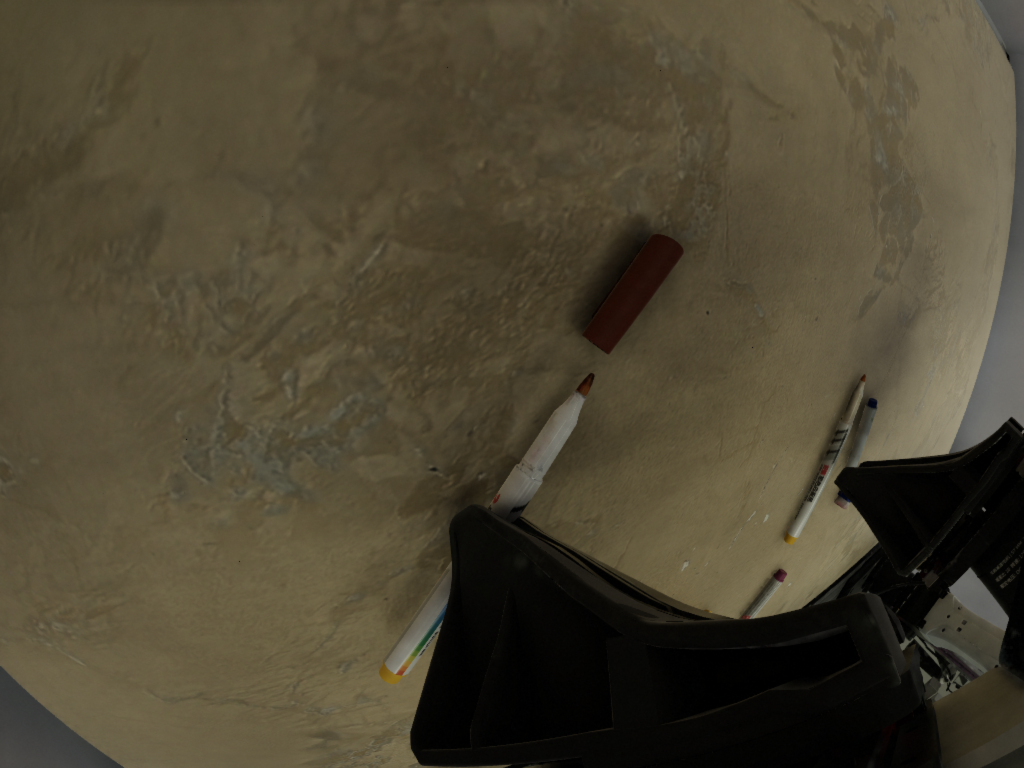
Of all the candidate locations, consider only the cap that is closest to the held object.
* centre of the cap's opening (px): (595, 344)
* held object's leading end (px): (593, 373)
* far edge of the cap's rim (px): (595, 345)
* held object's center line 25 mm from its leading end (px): (549, 442)
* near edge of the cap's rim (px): (595, 344)
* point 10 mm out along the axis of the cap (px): (576, 370)
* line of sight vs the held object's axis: 87°
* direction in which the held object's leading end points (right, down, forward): [0.53, -0.85, -0.07]
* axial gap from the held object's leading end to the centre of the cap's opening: 7 mm
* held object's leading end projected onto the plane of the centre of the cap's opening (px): (607, 353)
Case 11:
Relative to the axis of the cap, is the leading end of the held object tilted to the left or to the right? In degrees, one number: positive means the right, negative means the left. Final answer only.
-5
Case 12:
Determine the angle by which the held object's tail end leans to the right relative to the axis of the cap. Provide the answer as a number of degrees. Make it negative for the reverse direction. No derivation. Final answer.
5
